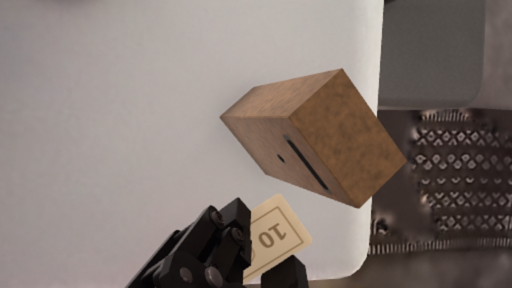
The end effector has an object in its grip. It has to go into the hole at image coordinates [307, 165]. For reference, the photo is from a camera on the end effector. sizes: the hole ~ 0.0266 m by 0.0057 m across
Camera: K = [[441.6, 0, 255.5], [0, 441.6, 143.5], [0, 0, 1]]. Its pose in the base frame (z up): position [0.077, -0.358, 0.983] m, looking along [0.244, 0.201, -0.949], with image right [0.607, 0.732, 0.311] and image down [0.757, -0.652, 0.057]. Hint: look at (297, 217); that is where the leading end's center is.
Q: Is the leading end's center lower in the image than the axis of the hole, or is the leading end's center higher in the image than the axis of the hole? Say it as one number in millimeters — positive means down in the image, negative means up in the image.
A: +12.1
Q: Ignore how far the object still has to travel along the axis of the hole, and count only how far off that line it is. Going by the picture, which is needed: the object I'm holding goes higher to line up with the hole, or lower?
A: higher
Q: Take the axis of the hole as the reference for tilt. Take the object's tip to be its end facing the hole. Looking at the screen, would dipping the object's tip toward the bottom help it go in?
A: No
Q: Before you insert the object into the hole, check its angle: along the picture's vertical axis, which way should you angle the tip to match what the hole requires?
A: Up
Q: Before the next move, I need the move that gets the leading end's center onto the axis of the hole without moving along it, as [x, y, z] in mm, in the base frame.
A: [-14.1, 0.0, 2.2]
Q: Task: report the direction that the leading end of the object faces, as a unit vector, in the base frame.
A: [0.07, 0.94, 0.34]
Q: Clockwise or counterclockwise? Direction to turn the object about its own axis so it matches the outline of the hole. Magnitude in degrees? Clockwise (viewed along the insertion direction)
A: counterclockwise, 2.1°
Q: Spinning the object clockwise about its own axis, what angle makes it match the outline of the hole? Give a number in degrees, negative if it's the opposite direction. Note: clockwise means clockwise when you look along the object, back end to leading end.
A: -2.1
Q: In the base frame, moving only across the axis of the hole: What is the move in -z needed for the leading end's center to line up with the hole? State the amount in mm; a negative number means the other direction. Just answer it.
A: -2.2
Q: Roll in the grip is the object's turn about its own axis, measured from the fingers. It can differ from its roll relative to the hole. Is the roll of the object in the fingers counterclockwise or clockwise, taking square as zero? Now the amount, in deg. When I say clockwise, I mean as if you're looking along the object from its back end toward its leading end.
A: counterclockwise, 1.7°
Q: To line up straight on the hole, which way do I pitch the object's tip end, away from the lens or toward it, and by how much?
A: Away from the lens, 16.7°
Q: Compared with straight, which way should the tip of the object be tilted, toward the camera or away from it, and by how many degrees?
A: Away from the camera, 16.7°
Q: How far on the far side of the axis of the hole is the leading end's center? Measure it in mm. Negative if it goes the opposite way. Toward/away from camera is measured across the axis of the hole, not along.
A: +7.6
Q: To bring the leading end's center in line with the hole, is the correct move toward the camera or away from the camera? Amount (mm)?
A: toward, 7.6 mm
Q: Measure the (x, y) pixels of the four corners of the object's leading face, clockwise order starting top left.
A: (279, 190), (312, 237), (314, 243), (281, 195)
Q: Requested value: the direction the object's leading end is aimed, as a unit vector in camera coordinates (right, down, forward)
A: [0.83, -0.54, -0.11]
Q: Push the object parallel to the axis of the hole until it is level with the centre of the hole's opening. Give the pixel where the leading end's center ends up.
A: (325, 190)
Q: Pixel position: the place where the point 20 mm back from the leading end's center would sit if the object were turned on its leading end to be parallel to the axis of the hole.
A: (261, 252)
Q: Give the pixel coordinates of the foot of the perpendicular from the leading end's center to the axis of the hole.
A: (278, 192)
